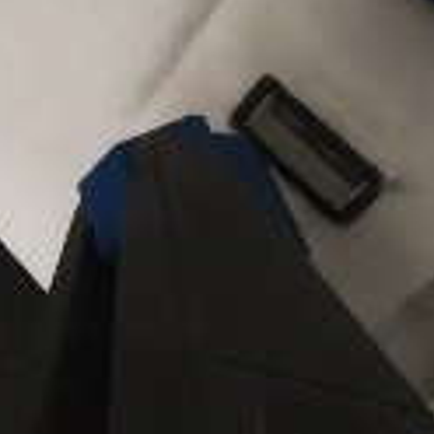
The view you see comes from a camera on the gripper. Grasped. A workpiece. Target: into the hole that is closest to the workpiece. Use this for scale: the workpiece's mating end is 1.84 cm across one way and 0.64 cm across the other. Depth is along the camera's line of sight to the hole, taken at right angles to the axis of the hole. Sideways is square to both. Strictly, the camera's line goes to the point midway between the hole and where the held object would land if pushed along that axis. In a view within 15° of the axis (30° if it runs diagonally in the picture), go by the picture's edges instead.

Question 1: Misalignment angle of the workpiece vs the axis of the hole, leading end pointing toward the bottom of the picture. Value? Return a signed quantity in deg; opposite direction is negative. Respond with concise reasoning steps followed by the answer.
Leading end at (265, 205)
20 mm back along its center line: (152, 202)
If it were straight, that would be at (192, 275)
The difference has a component of 81.1 px toward the top of the picture
At about 8.77 px/mm, that's 81.1 / 8.77 = 9.2 mm
Its rear end leans asin(9.2 / 20) = 27° that way, so its leading end points toward the bottom of the picture
Answer: 27
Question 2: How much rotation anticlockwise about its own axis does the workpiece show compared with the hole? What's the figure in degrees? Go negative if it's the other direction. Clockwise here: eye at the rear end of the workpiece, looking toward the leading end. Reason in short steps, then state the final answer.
Across its leading end, its midline runs from (238, 148) to (295, 267)
Matched to the hole, that would run from (234, 152) to (300, 263)
So it's rolled about 6° clockwise
Answer: -6
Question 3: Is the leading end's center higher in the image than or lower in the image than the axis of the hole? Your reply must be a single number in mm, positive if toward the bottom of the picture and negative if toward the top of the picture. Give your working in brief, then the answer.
Leading end at (265, 205), hole at (302, 152)
Gap along the axis ≈ 15.6 mm
Pushed straight in, it lands at (309, 163)
Its miss has a component of 12.6 px toward the bottom of the picture
Scale that way ≈ 6.86 px/mm
Offset = 12.6 / 6.86 = 1.8 mm
Answer: 1.8
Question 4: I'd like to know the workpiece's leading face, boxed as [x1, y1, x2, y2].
[224, 135, 312, 279]
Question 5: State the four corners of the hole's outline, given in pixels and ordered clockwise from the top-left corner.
(268, 91), (369, 182), (337, 214), (241, 124)
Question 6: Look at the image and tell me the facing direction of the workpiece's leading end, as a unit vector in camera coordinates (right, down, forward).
[0.78, 0.12, 0.61]
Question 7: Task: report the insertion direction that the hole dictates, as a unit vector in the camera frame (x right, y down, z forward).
[0.56, -0.26, 0.79]
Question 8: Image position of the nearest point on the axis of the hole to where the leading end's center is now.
(258, 192)
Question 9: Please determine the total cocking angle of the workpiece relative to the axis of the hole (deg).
28
